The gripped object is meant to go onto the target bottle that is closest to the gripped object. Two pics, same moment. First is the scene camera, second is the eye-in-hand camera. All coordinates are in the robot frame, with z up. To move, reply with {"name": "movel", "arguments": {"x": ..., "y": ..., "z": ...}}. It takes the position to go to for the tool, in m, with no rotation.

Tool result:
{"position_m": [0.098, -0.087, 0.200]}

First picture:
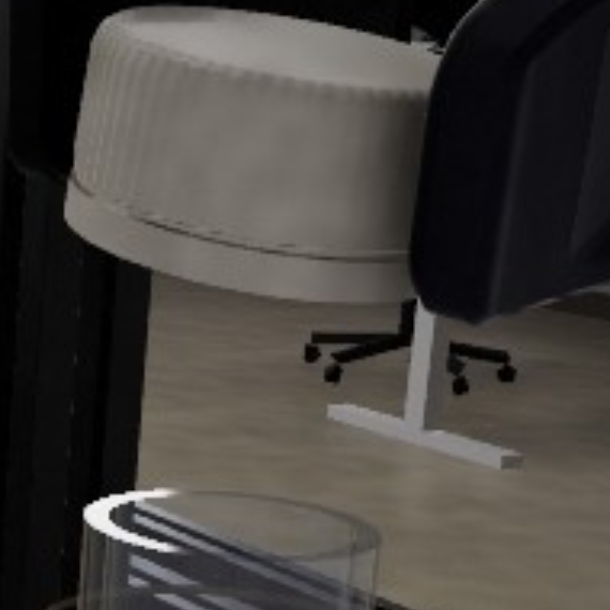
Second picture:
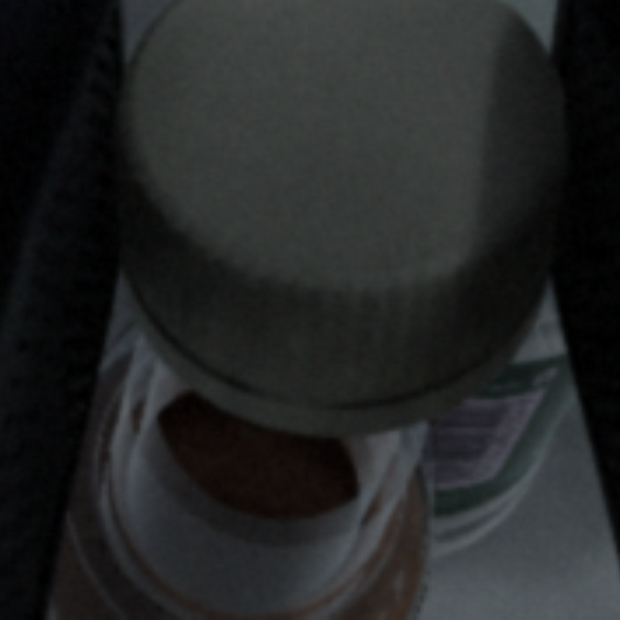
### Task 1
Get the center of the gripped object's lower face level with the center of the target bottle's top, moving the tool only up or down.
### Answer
{"name": "movel", "arguments": {"x": 0.098, "y": -0.087, "z": 0.176}}
